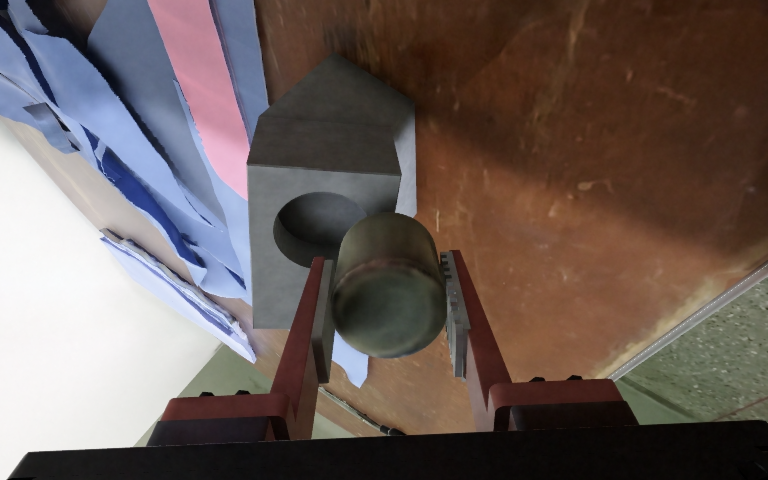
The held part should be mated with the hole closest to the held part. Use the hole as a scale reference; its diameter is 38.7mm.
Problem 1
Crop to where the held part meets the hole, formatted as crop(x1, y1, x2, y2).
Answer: crop(200, 130, 540, 470)
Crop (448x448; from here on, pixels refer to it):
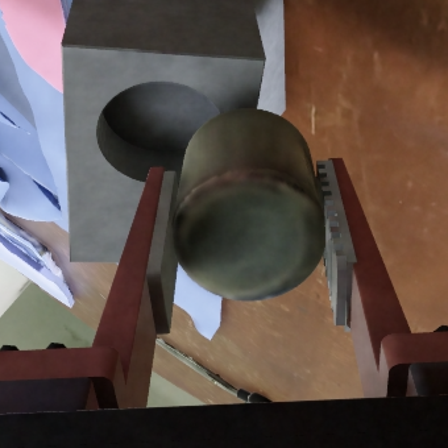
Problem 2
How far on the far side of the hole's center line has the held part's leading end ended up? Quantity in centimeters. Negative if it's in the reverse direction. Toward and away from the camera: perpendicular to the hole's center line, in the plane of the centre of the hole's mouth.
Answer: 0.64
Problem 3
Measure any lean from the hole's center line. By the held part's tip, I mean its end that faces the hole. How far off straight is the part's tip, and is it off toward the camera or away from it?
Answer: 13°, away from the camera
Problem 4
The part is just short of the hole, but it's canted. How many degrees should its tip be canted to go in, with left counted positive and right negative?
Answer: +5°
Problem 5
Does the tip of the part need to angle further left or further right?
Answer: Further left
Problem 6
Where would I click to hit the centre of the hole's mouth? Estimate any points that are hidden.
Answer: [161, 135]
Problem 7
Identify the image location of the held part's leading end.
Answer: [247, 165]
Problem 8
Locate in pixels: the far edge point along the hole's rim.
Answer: [167, 183]
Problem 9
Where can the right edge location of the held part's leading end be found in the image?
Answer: [311, 163]
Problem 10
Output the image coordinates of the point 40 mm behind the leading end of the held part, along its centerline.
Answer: [249, 238]
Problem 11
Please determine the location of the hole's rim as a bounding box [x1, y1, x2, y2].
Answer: [96, 81, 225, 183]
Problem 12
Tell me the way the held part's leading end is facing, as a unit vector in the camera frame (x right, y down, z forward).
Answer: [0.00, -0.42, 0.91]
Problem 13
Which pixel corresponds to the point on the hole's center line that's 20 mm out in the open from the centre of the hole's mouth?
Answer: [161, 178]
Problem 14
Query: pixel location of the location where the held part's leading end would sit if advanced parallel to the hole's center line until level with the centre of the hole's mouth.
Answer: [244, 146]
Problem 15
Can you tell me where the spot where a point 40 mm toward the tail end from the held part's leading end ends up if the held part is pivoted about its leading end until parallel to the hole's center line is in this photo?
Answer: [263, 266]
